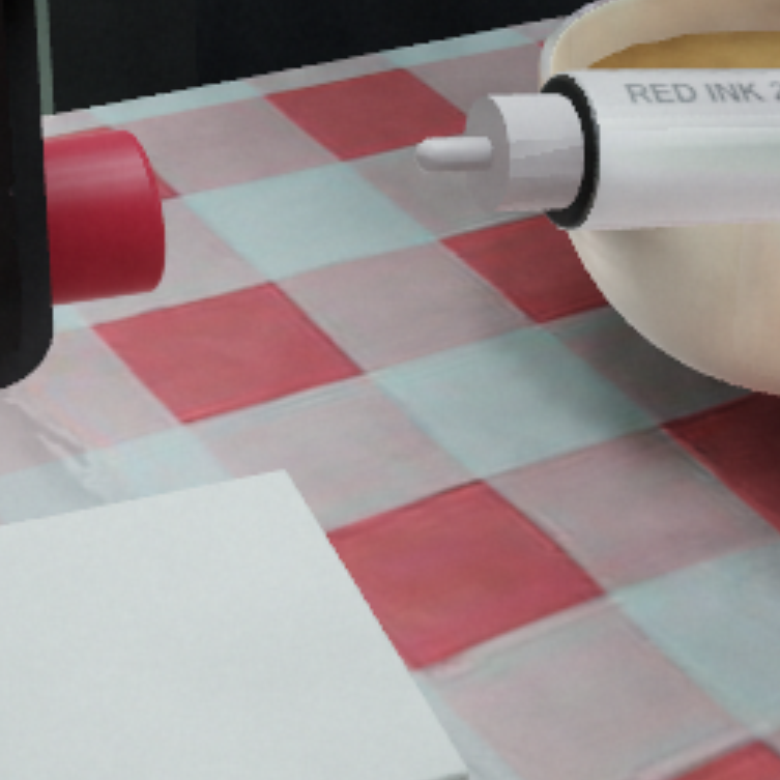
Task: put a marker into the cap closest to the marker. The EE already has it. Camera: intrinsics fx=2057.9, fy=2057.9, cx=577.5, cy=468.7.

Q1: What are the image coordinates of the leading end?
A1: [415, 156]
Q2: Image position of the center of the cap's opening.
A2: [142, 210]
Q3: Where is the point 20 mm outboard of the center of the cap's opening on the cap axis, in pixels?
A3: [358, 179]
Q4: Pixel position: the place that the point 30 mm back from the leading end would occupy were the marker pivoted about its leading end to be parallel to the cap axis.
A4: [703, 115]
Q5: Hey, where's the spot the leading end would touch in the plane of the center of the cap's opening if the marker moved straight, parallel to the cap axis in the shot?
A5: [149, 194]
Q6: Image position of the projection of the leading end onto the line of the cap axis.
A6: [403, 172]
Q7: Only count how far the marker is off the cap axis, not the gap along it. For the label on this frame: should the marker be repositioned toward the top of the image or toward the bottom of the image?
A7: Bottom
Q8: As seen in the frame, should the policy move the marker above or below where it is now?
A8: Below
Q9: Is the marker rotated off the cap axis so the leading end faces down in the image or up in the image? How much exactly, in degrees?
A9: Up, 6 deg
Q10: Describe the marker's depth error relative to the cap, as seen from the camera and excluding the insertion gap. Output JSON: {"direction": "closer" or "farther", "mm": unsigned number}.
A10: {"direction": "closer", "mm": 3.4}
